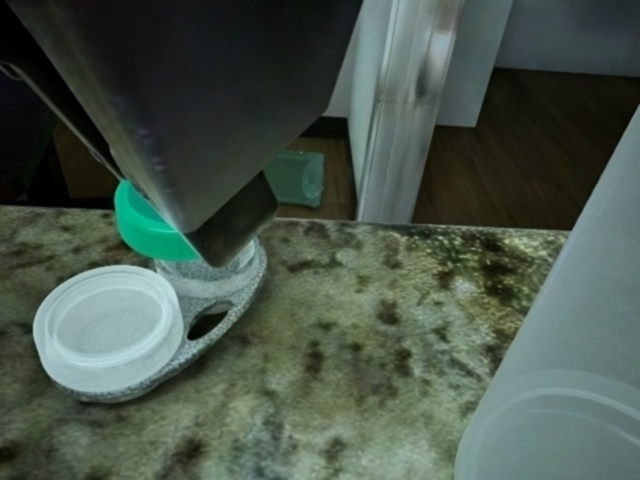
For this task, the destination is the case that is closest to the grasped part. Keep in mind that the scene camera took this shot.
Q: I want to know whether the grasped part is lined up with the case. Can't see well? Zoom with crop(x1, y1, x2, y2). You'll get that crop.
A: crop(10, 110, 300, 400)
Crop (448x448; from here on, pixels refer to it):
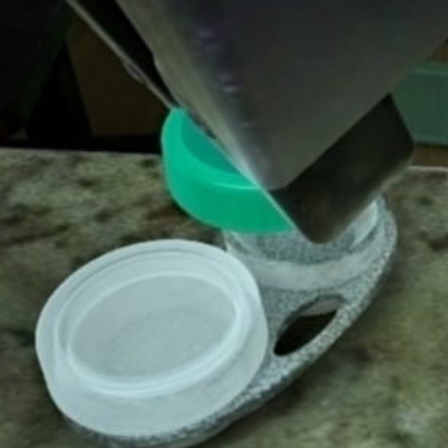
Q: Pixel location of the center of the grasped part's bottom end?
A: (269, 165)
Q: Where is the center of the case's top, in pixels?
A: (304, 209)
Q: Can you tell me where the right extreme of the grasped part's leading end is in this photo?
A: (366, 157)
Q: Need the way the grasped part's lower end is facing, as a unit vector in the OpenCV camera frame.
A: [-0.09, 0.73, 0.68]
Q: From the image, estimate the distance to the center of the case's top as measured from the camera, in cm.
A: 14.2 cm
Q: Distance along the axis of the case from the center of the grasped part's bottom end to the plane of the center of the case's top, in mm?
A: 11.8 mm
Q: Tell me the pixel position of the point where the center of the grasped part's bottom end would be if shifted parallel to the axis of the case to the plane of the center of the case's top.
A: (275, 220)
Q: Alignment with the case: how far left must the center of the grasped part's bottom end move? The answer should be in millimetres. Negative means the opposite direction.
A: -4.9
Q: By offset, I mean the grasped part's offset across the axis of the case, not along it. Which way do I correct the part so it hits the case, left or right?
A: right
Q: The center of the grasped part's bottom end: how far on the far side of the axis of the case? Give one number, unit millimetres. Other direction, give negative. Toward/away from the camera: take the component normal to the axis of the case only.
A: -2.0
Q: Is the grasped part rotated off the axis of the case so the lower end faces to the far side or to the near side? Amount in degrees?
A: Far side, 3°
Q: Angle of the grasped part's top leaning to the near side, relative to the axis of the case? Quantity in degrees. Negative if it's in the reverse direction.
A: 3
